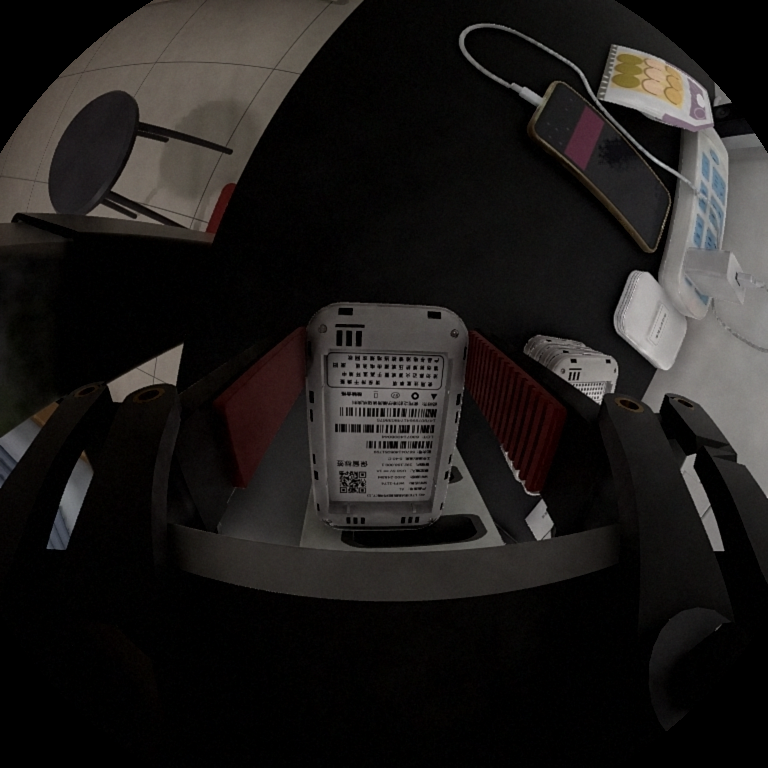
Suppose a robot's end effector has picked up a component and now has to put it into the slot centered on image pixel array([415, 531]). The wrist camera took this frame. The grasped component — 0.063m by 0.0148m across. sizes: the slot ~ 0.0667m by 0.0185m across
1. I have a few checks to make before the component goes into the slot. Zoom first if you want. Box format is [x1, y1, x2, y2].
[150, 230, 540, 620]
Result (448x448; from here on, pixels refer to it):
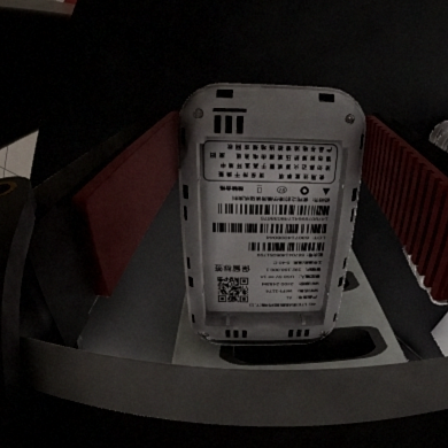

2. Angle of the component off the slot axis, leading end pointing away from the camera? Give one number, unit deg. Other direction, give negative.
-2

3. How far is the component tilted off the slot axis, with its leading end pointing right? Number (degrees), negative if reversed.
0

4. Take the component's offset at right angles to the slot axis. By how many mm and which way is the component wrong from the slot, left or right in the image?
19.7 mm left

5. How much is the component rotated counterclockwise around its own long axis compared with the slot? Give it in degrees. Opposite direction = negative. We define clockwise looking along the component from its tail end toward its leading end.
0

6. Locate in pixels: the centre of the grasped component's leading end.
[262, 339]

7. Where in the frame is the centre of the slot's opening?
[305, 346]

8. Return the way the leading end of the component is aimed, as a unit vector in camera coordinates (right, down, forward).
[-0.04, 0.95, 0.32]

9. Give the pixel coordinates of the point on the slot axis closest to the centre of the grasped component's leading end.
[306, 339]

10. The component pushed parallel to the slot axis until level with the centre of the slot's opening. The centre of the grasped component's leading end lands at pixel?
[262, 345]
